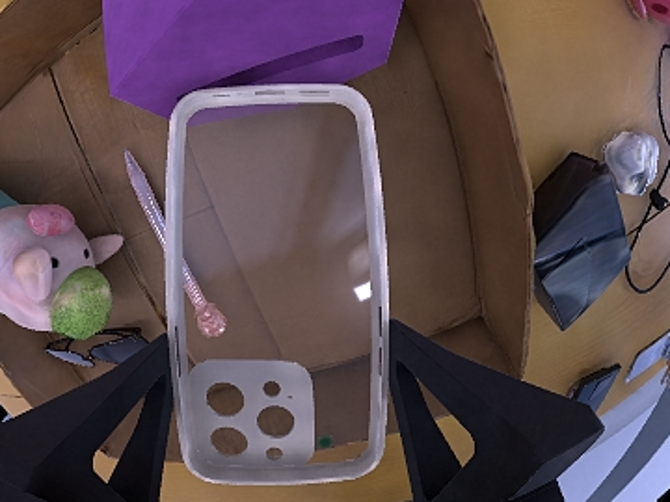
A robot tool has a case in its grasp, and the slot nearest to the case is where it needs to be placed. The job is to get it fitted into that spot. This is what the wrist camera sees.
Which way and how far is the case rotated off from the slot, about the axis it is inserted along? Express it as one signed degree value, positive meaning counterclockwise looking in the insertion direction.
-13°

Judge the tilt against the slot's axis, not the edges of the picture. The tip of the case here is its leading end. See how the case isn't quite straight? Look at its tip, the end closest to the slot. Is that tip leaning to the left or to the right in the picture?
Right

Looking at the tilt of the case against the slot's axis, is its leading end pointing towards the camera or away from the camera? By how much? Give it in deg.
9° away

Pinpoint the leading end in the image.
[269, 88]

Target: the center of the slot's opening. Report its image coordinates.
[268, 69]

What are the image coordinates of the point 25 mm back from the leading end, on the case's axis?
[271, 148]

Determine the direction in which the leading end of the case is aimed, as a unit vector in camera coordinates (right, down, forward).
[-0.04, -0.99, 0.15]

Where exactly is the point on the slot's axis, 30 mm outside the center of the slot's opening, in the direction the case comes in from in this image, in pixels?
[288, 138]

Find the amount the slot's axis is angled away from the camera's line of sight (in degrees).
65

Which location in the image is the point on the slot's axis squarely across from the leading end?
[274, 89]

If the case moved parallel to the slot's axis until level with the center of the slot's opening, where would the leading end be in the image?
[263, 67]
